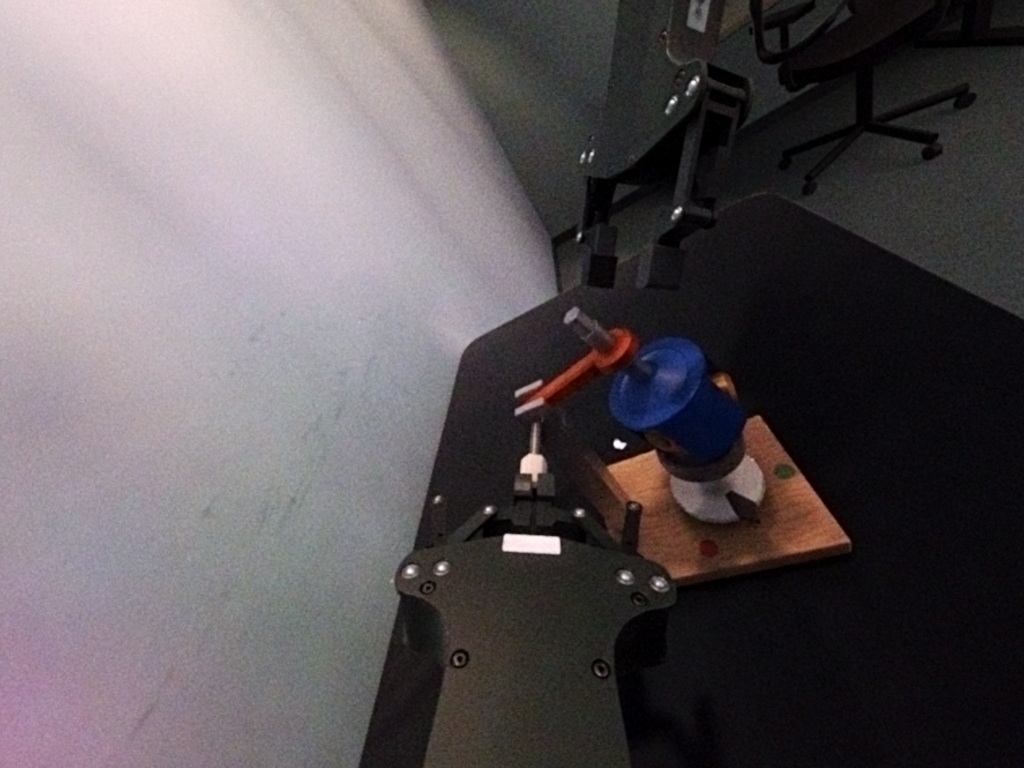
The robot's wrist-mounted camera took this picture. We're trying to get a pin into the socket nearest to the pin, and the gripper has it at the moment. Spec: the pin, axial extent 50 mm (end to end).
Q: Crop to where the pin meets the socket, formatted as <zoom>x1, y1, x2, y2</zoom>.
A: <zoom>500, 390, 600, 490</zoom>
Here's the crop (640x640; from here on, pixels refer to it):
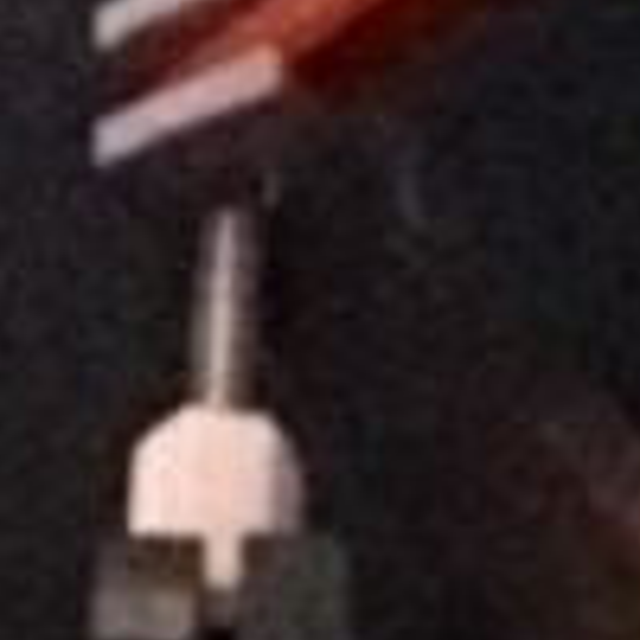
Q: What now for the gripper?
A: Swing the pin's tail end 4° right and 2° to the far side, pivoting on its leading end. Shift the pin 0.6 mm right and 3.7 mm to the near side. Then guide it straight in.
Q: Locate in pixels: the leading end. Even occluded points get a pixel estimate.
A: (233, 224)
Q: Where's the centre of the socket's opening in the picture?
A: (238, 187)
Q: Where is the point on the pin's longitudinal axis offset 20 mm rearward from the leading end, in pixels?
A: (224, 384)
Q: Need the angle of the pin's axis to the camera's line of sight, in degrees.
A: 45
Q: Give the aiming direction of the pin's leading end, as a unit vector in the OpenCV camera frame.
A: [0.10, -0.62, 0.78]
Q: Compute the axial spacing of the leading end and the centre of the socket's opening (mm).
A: 1.3
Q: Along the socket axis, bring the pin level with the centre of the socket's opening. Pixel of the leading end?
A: (233, 214)
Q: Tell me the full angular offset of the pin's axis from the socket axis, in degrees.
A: 5
